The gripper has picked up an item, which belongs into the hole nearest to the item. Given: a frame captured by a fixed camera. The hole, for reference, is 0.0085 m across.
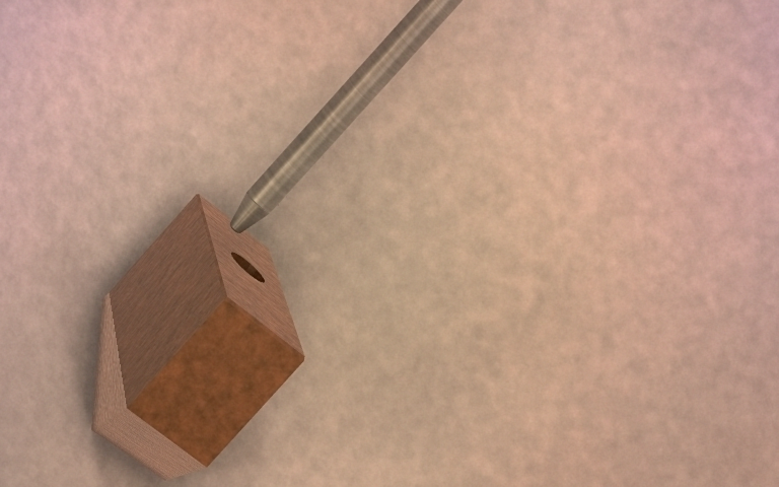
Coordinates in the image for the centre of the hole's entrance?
[247, 267]

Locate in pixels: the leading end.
[234, 229]

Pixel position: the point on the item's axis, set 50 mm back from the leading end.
[411, 33]

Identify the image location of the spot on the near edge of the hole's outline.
[245, 270]

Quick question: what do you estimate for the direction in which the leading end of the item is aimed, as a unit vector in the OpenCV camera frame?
[-0.67, 0.73, 0.17]

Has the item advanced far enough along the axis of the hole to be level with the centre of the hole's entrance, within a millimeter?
No

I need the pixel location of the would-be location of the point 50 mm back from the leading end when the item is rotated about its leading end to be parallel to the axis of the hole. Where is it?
[410, 32]

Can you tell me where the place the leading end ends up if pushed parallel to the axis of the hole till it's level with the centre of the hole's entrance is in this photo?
[220, 245]

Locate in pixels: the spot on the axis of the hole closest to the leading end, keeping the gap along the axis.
[261, 251]

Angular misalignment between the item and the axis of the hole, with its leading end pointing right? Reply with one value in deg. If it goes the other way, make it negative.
0

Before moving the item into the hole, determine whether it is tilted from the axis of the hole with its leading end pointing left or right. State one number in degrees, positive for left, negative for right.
0

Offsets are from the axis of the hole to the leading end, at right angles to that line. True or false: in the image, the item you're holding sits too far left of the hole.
True

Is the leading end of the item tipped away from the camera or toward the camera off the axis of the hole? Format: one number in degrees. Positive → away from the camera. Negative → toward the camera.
1
